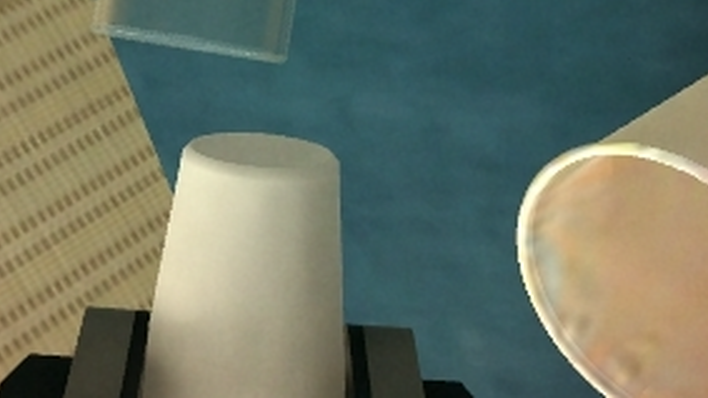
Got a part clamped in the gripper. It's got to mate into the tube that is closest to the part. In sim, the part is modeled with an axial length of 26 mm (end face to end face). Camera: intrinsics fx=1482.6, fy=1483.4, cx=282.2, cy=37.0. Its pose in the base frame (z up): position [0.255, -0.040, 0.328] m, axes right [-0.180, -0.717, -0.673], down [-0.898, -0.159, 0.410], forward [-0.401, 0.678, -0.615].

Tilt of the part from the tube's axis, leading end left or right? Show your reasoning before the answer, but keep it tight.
Leading end at [261, 149]
20 mm back along its center line: [245, 346]
If it were straight, that would be at [227, 354]
The difference has a component of 16.9 px right
At about 10.23 px/mm, that's 16.9 / 10.23 = 1.7 mm
Its rear end leans asin(1.7 / 20) = 5° that way, so its leading end points left
=> left
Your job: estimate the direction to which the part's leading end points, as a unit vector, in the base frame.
[0.93, -0.01, -0.36]
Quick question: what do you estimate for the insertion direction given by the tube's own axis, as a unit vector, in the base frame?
[0.85, 0.05, -0.53]
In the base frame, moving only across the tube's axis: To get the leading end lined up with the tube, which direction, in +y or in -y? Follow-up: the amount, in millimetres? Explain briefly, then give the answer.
Move right ≈ -9.0 mm, along [-0.34, -0.71, -0.62]
Move away from the camera ≈ 14.3 mm, along [-0.41, 0.70, -0.59]
y: -9.0 × -0.71 + 14.3 × 0.7 = 16.4 mm
=> +y, 16.4 mm
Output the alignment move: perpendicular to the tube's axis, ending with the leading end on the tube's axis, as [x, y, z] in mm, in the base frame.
[-2.8, 16.4, -2.8]
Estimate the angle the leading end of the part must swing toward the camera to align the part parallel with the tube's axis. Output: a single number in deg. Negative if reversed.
-10
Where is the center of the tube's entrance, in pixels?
[188, 48]
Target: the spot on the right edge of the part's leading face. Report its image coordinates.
[340, 155]
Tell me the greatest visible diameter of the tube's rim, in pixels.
175 px
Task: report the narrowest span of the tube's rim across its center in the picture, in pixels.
1 px
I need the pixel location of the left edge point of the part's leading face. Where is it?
[182, 143]
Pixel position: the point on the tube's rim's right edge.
[275, 62]
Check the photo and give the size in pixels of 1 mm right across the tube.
9.4
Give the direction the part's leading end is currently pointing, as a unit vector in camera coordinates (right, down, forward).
[0.08, -0.98, -0.16]
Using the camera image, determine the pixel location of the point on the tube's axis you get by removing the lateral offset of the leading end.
[175, 127]
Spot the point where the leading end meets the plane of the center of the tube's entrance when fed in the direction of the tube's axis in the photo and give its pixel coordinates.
[275, 62]
